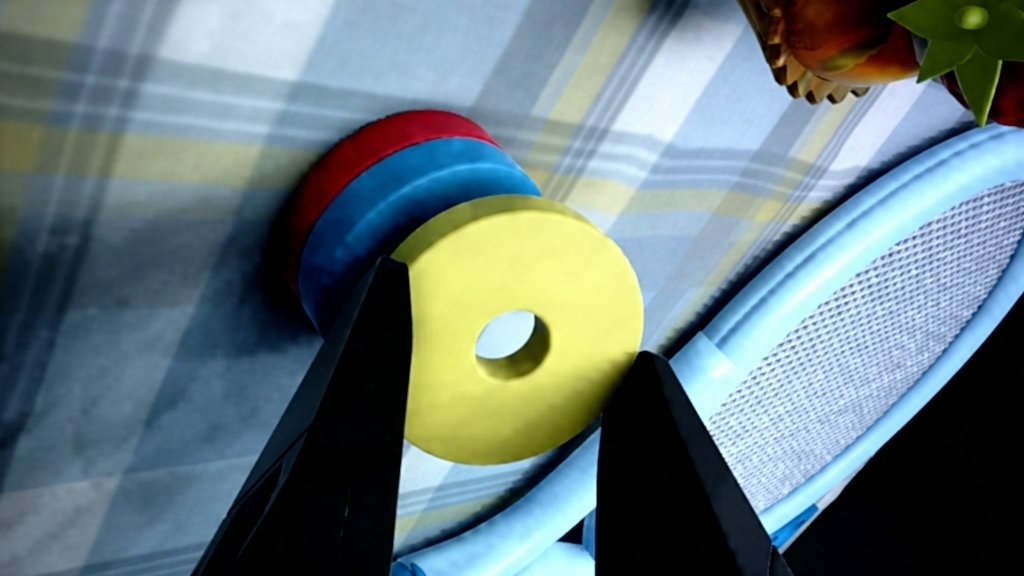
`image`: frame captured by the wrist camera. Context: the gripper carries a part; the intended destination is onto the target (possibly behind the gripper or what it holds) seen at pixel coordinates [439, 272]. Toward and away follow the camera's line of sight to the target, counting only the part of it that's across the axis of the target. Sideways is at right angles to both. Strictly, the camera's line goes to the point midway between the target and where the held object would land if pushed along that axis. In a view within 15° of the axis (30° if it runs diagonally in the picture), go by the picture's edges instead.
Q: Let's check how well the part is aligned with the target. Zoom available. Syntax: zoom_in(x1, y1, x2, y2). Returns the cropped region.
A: zoom_in(110, 0, 640, 530)
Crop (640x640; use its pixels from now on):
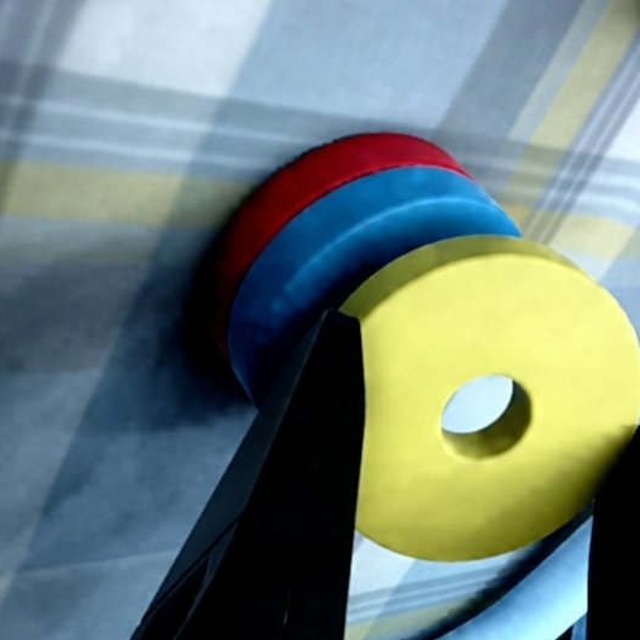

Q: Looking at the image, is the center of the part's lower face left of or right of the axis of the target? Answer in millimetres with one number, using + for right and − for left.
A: 2.4

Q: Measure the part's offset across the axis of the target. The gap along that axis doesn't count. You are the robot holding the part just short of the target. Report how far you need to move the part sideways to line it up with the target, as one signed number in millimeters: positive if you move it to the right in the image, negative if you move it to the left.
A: -2.4 mm

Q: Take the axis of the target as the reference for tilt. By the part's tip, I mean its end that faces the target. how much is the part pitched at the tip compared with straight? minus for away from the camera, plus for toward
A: -26°

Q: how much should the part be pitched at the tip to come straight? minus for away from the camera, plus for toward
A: +26°

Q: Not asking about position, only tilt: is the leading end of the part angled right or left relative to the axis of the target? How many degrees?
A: 3 degrees right
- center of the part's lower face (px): (468, 391)
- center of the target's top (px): (397, 329)
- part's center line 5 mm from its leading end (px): (480, 408)
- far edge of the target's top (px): (450, 395)
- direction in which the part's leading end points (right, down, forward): [-0.31, -0.41, 0.86]
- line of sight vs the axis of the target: 53 degrees
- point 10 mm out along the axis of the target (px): (434, 376)
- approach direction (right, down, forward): [-0.54, -0.65, 0.54]
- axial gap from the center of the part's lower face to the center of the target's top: 14.8 mm
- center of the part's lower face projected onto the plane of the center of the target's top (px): (412, 320)
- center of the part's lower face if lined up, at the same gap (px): (452, 401)
